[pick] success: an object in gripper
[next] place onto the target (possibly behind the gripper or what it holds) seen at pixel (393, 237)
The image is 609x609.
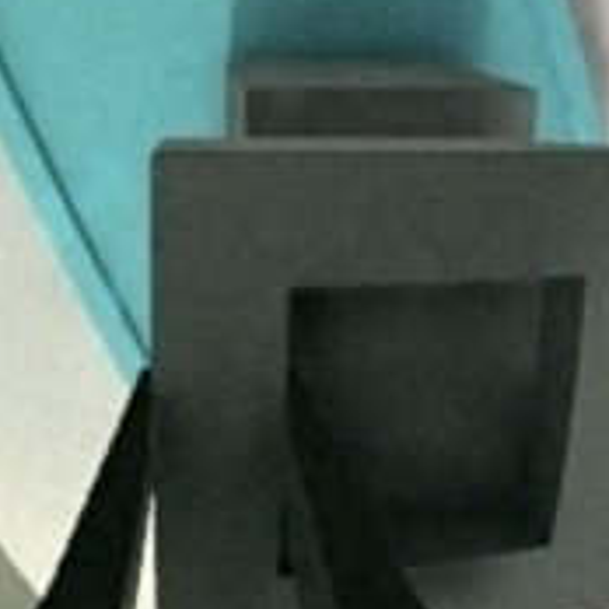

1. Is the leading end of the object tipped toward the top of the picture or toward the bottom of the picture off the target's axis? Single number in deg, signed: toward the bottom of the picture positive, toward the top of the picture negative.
10.2
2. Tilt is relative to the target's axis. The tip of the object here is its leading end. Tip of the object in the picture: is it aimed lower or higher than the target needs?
lower
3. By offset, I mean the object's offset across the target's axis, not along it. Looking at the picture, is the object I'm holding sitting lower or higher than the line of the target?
lower
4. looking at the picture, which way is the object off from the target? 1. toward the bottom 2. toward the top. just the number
1
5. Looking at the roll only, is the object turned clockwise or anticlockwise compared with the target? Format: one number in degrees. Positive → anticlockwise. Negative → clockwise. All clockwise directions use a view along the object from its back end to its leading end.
-0.8
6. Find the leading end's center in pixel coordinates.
[336, 313]
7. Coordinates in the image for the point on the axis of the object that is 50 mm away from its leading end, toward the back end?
[388, 375]
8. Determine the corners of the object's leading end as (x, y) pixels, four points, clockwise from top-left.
[160, 137], [504, 138], [483, 458], [162, 476]
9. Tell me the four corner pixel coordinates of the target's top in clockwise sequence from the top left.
[243, 87], [540, 88], [510, 360], [240, 378]
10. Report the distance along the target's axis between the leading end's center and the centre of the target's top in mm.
Can't tell exactly from this far: about 31 to 55 mm. A closer look would help.
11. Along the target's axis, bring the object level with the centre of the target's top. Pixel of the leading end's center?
[313, 266]
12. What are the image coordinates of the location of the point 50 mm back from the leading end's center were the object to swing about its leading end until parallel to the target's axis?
[385, 415]
